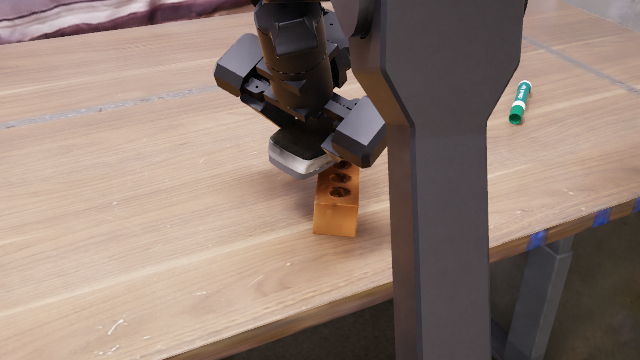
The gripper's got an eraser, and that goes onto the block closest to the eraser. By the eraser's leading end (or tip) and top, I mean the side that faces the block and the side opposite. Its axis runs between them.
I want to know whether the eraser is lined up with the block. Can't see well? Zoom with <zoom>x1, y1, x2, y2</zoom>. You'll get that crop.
<zoom>240, 80, 410, 250</zoom>
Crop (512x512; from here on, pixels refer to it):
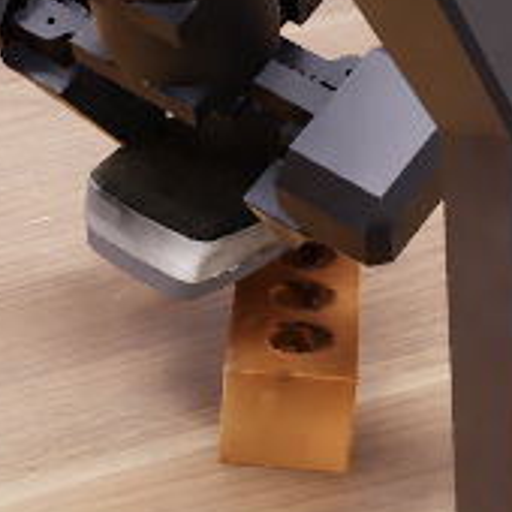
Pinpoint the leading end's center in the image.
(217, 221)
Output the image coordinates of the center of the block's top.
(296, 296)
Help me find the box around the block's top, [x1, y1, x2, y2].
[222, 221, 363, 379]
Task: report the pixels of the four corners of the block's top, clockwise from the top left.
(240, 221), (363, 230), (358, 379), (222, 368)
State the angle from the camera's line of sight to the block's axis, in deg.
59.1 deg
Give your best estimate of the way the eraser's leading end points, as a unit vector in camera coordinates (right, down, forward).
[-0.22, 0.80, 0.55]
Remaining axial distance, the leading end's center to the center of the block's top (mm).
23.0 mm
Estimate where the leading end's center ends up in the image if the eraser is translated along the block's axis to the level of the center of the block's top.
(214, 277)
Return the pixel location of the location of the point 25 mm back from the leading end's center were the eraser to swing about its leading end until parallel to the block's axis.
(221, 158)
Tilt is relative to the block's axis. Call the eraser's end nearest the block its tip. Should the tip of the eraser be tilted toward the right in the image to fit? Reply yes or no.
yes
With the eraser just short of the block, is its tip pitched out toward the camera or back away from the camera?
Back away from the camera
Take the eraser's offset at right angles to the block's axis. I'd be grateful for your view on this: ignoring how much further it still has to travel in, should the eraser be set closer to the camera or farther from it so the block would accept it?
closer
